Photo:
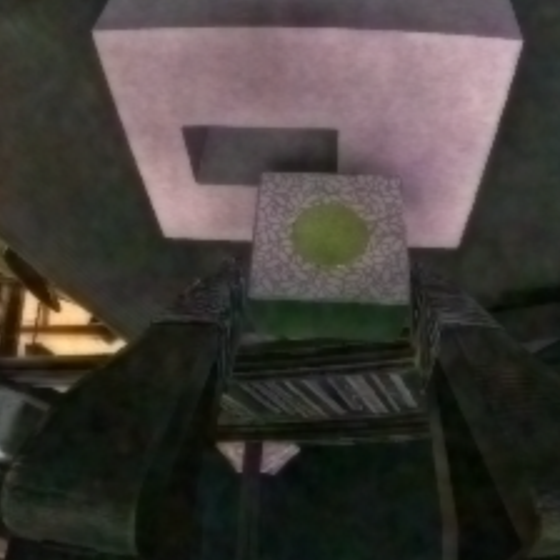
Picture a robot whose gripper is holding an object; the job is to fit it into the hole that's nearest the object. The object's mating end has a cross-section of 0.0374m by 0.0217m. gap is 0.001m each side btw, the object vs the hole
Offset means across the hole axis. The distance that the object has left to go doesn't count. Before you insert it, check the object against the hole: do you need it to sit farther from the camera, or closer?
Closer

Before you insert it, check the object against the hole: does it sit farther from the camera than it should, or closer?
Farther

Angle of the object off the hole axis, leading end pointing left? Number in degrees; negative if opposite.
1

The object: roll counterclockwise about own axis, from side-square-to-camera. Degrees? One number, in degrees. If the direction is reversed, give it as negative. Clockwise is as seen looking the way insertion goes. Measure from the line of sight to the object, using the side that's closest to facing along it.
-1

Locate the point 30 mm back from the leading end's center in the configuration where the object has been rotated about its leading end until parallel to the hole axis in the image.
(325, 293)

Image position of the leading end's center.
(329, 196)

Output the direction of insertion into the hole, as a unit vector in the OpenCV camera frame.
[0.02, -0.81, 0.59]

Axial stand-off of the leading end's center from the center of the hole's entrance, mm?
1.4 mm

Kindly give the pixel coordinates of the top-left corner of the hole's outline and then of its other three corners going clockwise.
(180, 124), (338, 128), (337, 189), (195, 184)

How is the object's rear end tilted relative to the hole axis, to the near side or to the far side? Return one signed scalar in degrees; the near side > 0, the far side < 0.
0

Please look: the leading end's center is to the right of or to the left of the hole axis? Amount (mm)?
Right, 19.1 mm

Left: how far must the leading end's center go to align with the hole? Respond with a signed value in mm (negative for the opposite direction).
19.1

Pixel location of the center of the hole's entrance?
(261, 158)

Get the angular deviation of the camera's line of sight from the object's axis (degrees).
52°

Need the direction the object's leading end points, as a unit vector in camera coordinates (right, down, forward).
[0.01, -0.81, 0.58]

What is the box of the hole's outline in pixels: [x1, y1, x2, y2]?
[180, 124, 338, 189]

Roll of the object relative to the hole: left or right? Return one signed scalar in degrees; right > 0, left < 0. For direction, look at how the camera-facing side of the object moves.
1

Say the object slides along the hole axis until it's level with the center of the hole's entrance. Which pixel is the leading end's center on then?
(330, 192)
